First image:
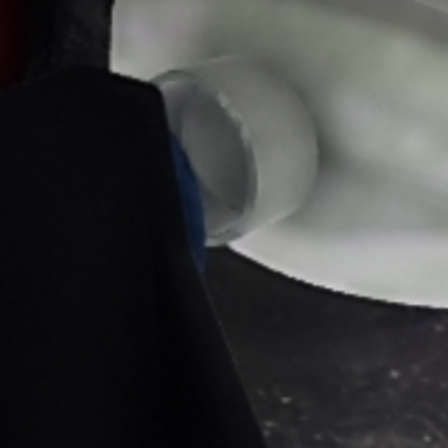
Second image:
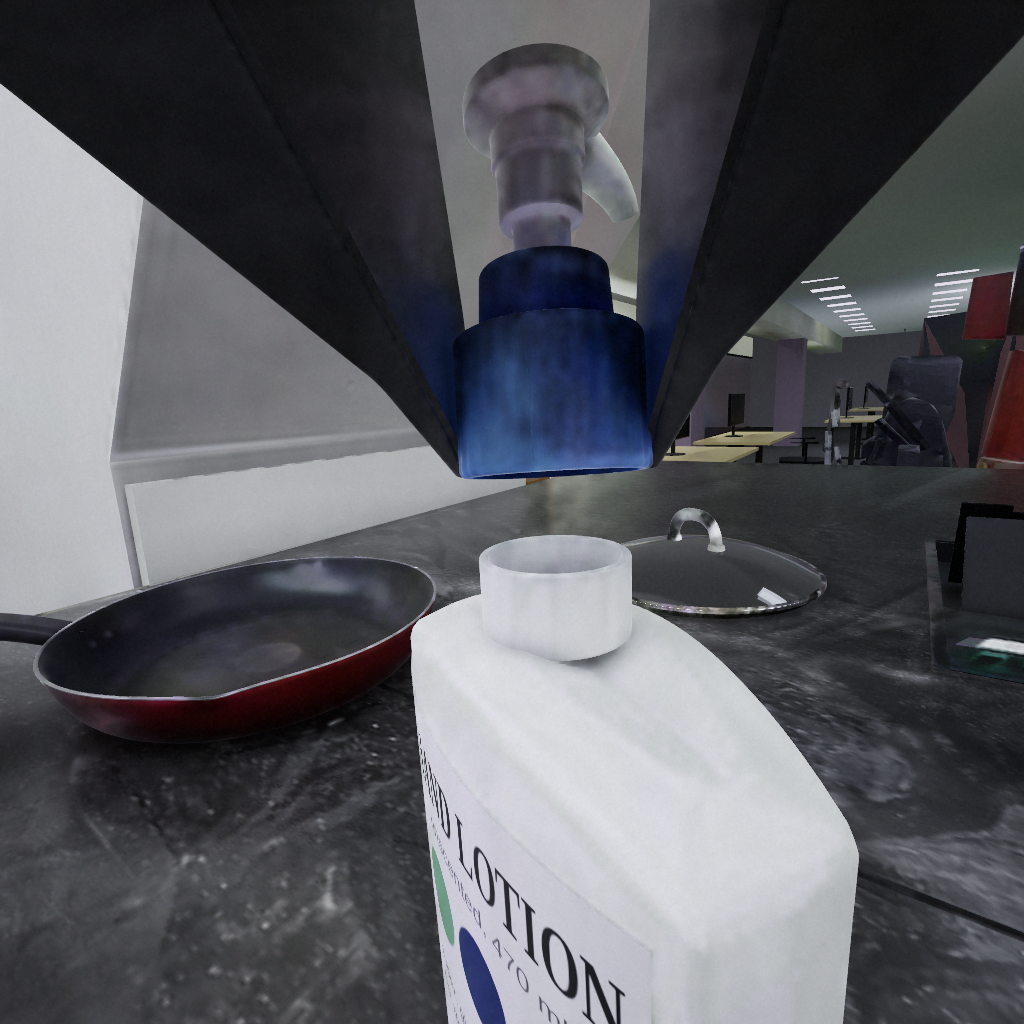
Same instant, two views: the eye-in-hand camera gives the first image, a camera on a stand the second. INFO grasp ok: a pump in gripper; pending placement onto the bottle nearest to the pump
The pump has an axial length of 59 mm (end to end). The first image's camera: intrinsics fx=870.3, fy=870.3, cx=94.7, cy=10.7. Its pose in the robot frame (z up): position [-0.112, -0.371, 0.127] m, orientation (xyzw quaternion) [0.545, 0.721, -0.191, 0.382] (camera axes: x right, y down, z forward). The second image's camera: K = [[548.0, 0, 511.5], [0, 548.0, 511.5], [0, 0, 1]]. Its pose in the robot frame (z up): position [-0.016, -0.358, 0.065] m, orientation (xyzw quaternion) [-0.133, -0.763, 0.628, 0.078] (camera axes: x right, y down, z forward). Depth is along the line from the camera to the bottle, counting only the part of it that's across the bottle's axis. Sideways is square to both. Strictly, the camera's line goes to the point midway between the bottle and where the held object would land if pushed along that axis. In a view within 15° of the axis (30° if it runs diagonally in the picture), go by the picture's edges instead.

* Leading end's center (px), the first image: (137, 212)
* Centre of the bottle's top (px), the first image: (187, 158)
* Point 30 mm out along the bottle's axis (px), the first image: (21, 218)
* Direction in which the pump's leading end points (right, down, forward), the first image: [0.85, -0.04, 0.53]
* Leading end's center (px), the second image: (555, 474)
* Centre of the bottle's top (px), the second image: (554, 552)
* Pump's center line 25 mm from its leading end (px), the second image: (547, 316)
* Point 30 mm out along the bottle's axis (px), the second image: (548, 375)
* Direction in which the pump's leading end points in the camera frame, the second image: [0.05, 1.00, 0.03]
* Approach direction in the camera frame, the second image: [0.05, 0.98, 0.20]
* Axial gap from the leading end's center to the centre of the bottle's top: 14.5 mm
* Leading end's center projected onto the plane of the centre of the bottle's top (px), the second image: (558, 561)
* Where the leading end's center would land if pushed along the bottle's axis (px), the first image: (211, 183)

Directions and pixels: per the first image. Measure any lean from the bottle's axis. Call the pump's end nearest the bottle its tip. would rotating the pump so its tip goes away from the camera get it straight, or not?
yes

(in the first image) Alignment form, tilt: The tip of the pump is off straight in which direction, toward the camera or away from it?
The tip is off straight by 5° toward the camera.

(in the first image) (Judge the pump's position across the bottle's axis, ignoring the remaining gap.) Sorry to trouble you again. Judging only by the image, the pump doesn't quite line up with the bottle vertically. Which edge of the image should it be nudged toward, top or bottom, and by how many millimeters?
Top, 4.5 mm

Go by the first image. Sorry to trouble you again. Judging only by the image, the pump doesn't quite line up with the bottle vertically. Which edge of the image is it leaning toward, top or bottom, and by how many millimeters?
Bottom, 4.5 mm

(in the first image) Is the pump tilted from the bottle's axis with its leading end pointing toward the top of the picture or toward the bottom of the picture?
Down

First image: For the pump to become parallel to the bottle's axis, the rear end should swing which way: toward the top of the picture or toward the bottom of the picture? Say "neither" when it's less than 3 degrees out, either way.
Down

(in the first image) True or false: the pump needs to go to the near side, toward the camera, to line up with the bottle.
False

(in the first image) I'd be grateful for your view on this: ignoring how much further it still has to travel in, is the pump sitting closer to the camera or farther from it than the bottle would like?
closer

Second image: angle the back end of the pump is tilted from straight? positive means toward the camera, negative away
-10°

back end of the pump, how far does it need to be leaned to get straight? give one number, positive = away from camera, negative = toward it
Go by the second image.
-10°
